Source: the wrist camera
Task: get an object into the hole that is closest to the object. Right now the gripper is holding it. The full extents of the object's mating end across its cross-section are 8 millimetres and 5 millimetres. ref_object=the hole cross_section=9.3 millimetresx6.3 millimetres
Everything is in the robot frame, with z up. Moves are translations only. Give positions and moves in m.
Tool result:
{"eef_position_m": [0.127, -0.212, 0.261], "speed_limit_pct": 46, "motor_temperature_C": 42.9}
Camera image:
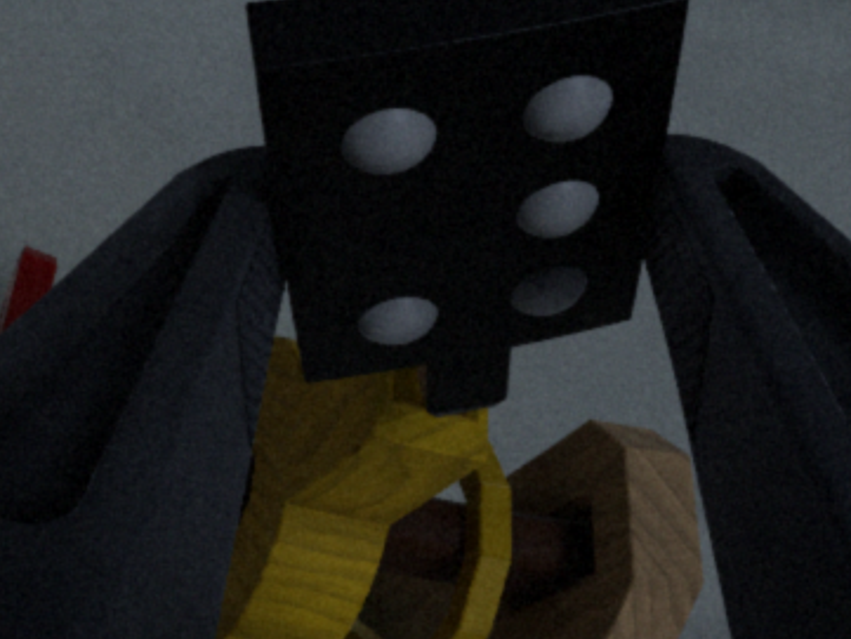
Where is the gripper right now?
[0.127, -0.212, 0.261]
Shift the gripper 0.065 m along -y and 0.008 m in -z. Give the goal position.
[0.127, -0.277, 0.253]
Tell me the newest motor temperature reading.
42.9 C
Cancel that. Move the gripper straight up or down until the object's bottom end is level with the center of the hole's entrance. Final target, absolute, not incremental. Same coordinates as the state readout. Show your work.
Now at [0.127, -0.212, 0.261]
Move by [0.000, 0.000, -0.014]
x: 0.127 + 0.000 = 0.127
y: -0.212 + 0.000 = -0.212
z: 0.261 - 0.014 = 0.247
Final answer: [0.127, -0.212, 0.247]
